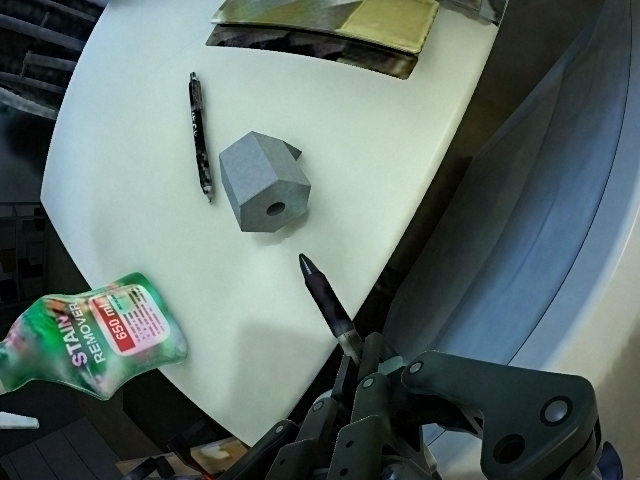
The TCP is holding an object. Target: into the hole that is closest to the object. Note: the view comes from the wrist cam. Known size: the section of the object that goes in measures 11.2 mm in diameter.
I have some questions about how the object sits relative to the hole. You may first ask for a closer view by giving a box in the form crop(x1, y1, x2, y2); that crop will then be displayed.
crop(200, 170, 380, 350)
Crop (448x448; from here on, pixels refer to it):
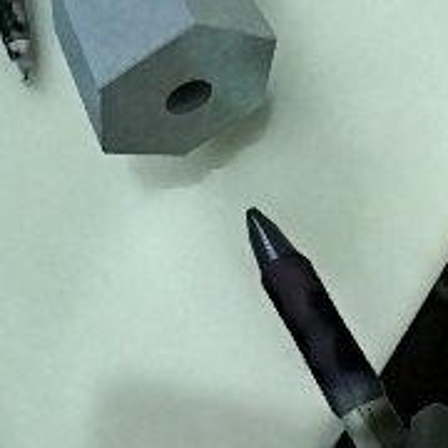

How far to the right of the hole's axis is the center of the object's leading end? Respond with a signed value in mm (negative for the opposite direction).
0.5

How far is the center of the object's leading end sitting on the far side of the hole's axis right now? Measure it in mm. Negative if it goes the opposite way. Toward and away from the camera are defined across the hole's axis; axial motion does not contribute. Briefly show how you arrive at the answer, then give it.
Leading end at [250, 210], hole at [188, 97]
Gap along the axis ≈ 31.8 mm
Pushed straight in, it lands at [193, 101]
Its miss has a component of 5.2 px further from the camera
Scale that way ≈ 2.36 px/mm
Offset = 5.2 / 2.36 = 2.2 mm
Final answer: 2.2

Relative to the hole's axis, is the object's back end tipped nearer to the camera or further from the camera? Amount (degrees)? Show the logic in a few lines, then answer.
If it were straight, the object would be seen about 66° from end-on
It's seen about 64° from end-on
Its back end leans 66 - 64 = 2° nearer to the camera, so its leading end points further from the camera
Final answer: Nearer, 2°
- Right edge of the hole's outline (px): [211, 85]
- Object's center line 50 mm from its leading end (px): [365, 415]
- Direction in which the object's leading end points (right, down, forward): [-0.46, -0.76, 0.45]
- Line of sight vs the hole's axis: 56°
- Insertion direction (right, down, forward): [-0.46, -0.79, 0.41]
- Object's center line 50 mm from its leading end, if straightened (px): [363, 418]
